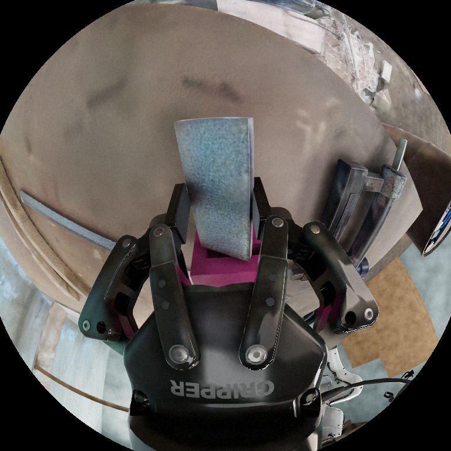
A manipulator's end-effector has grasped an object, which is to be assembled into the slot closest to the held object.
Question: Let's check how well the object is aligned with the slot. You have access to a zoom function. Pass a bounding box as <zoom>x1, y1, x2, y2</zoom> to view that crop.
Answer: <zoom>120, 70, 360, 310</zoom>
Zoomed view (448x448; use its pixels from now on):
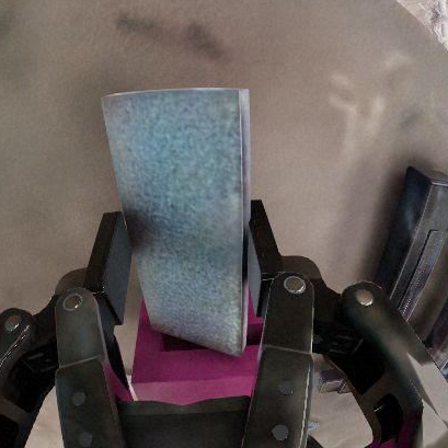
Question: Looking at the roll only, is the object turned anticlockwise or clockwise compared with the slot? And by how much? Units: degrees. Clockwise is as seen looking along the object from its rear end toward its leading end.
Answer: Clockwise, 27 degrees
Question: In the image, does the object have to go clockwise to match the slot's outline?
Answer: No.
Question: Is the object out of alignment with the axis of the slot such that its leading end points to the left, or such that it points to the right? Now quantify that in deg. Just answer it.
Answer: 0 degrees
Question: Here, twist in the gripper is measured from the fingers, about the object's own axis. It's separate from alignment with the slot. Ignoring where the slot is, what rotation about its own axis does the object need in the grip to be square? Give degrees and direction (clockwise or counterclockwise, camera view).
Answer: 27° counterclockwise
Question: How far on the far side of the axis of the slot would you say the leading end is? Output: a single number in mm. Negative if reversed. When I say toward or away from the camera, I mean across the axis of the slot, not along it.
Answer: -0.1
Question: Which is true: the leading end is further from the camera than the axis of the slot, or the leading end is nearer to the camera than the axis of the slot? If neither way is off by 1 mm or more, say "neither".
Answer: neither
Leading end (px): (197, 337)
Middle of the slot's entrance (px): (214, 337)
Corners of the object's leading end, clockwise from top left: (160, 318), (246, 345), (240, 358), (151, 329)
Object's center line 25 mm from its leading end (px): (192, 298)
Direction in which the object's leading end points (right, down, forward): [0.07, 0.76, 0.65]
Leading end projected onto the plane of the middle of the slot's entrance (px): (197, 338)
